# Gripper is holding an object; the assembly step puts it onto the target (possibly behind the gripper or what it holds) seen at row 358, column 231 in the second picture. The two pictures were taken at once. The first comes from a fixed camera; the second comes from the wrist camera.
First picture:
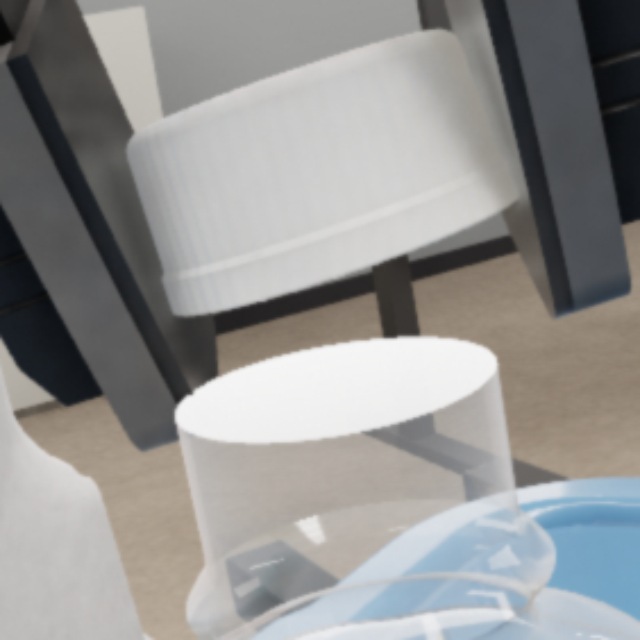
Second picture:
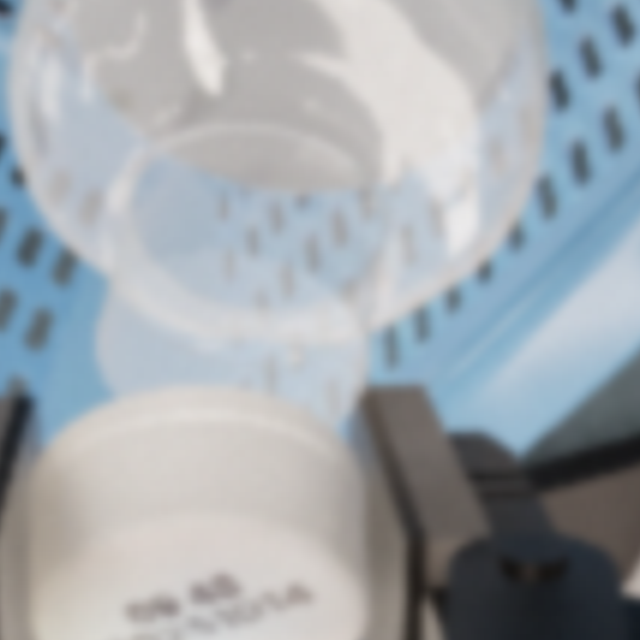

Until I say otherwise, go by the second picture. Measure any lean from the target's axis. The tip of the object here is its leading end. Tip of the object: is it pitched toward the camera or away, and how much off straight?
Toward, 2°

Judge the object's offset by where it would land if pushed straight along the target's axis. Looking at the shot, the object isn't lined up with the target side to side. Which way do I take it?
Right

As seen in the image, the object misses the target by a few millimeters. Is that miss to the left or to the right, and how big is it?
To the left, 1 mm

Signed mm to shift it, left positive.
-1 mm

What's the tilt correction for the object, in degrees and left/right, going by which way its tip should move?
10° right

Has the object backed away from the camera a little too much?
Yes

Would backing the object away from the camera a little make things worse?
Yes
